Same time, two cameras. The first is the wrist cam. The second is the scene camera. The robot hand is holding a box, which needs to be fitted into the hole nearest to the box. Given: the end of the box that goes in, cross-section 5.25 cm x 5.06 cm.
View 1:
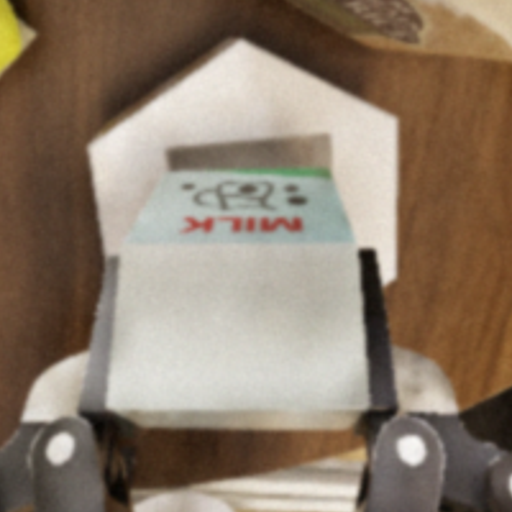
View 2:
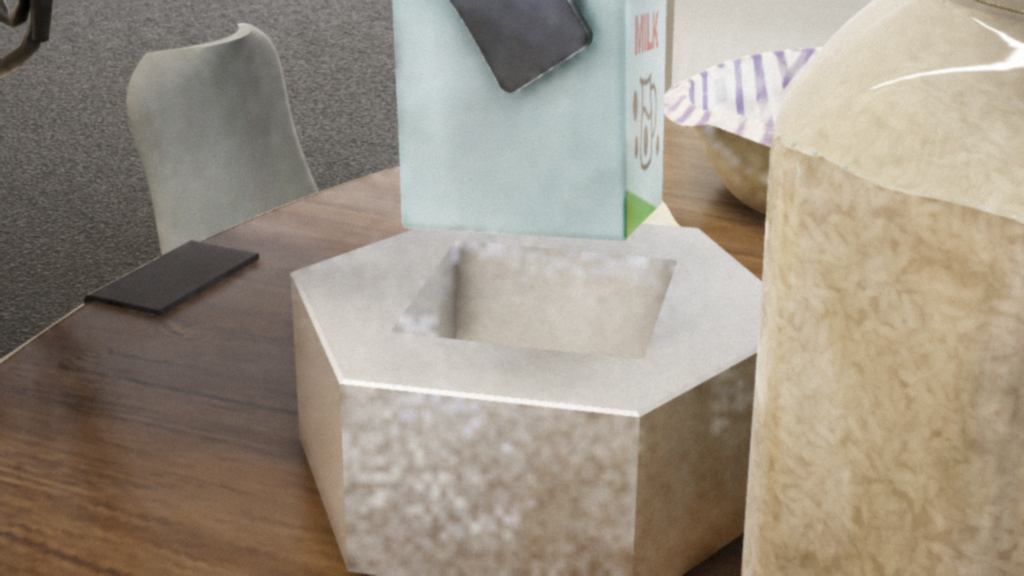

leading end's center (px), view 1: (249, 241)
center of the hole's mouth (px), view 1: (254, 217)
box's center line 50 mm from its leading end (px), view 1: (241, 332)
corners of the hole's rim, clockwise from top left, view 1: (163, 147), (331, 132), (335, 279), (180, 298)
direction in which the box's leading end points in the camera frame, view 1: [0.03, -0.33, 0.94]
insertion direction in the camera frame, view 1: [-0.14, -0.26, 0.95]
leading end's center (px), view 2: (537, 220)
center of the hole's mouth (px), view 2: (541, 294)
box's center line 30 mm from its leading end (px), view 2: (537, 89)
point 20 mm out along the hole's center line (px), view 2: (542, 213)
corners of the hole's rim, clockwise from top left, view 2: (456, 240), (677, 259), (644, 359), (388, 333)
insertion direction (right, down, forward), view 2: [-0.01, 0.92, 0.39]
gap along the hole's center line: 17 mm
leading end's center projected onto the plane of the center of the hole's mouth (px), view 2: (536, 286)
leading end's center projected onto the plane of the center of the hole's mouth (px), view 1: (243, 223)
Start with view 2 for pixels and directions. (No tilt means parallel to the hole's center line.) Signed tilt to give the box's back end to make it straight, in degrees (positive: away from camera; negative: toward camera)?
-10°
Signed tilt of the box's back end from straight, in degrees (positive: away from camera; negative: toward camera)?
+10°
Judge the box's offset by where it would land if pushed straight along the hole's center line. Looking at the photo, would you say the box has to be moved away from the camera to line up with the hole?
No
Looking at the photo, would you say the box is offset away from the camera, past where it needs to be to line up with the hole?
Yes
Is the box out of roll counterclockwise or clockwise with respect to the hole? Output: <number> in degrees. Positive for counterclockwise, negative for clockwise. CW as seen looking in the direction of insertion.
-1
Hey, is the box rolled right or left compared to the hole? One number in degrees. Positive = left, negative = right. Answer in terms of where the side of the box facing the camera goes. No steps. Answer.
1
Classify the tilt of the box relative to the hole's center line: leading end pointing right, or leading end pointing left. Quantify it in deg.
right, 1°
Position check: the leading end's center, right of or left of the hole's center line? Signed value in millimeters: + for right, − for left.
-1
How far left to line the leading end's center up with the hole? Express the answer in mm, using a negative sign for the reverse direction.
-1
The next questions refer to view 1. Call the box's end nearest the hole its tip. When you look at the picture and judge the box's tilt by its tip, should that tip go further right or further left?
The tip should go further left.
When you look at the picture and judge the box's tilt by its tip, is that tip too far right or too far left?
The tip is too far right.
